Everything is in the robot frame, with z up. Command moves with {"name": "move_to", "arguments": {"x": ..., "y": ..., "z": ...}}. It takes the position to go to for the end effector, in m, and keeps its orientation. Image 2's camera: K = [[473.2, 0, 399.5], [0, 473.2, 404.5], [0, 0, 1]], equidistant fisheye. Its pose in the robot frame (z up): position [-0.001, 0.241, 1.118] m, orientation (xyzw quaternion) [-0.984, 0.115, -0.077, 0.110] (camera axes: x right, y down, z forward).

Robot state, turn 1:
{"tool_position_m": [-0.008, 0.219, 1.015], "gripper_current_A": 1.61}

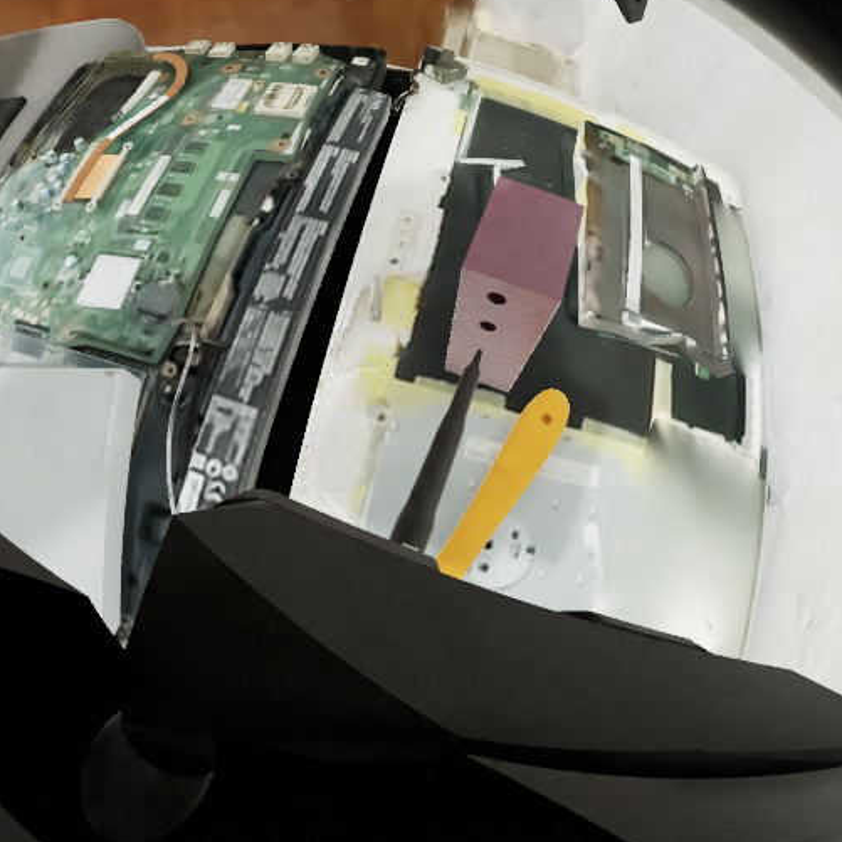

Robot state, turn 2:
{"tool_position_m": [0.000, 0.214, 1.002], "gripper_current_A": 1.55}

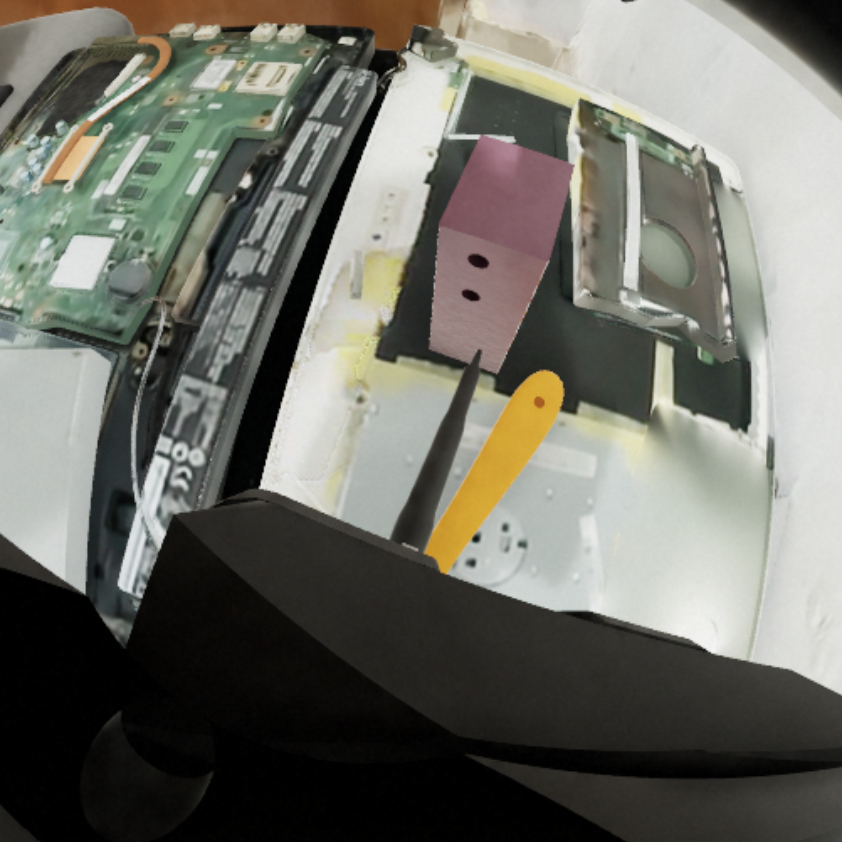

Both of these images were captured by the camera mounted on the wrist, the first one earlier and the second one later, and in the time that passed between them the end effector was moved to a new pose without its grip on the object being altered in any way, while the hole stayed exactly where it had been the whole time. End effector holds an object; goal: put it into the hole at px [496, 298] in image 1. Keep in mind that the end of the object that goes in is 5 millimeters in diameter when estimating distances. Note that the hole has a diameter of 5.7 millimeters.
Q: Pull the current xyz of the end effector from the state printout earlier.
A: [0.000, 0.214, 1.002]

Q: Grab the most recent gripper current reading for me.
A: 1.55 A

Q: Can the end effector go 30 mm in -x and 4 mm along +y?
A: {"name": "move_to", "arguments": {"x": -0.030, "y": 0.218, "z": 1.002}}
